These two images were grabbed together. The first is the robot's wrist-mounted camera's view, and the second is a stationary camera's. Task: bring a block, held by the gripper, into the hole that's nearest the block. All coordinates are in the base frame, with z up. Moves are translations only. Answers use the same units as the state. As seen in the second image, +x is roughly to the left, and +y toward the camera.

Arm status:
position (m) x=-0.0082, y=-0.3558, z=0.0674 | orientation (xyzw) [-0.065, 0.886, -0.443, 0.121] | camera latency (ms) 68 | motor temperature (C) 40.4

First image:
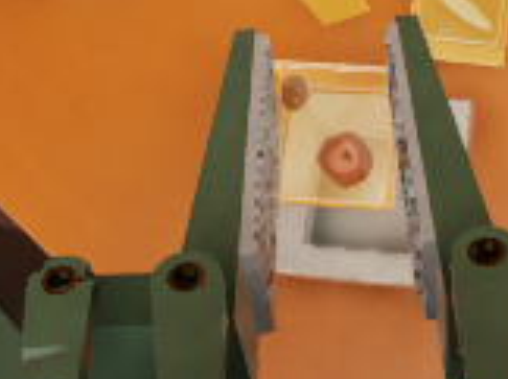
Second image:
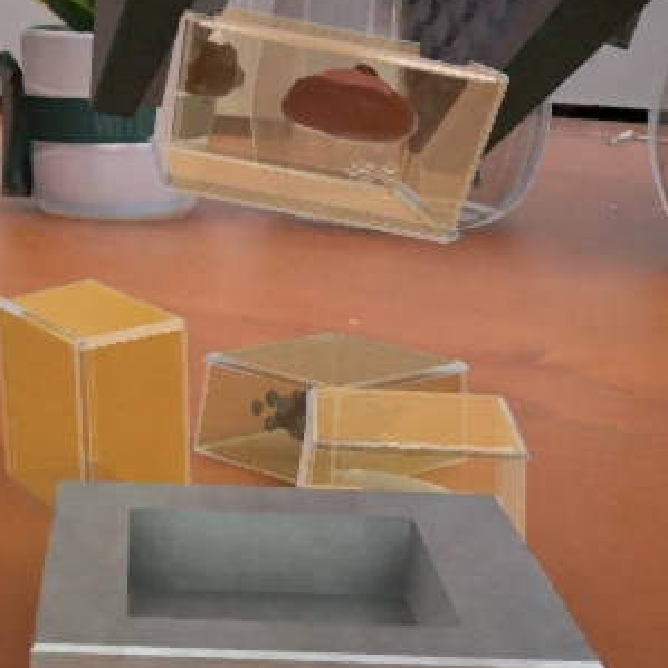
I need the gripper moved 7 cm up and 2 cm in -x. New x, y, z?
x=-0.0282, y=-0.3558, z=0.1374
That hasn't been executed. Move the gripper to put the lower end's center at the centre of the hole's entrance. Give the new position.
x=-0.0092, y=-0.3522, z=0.0299
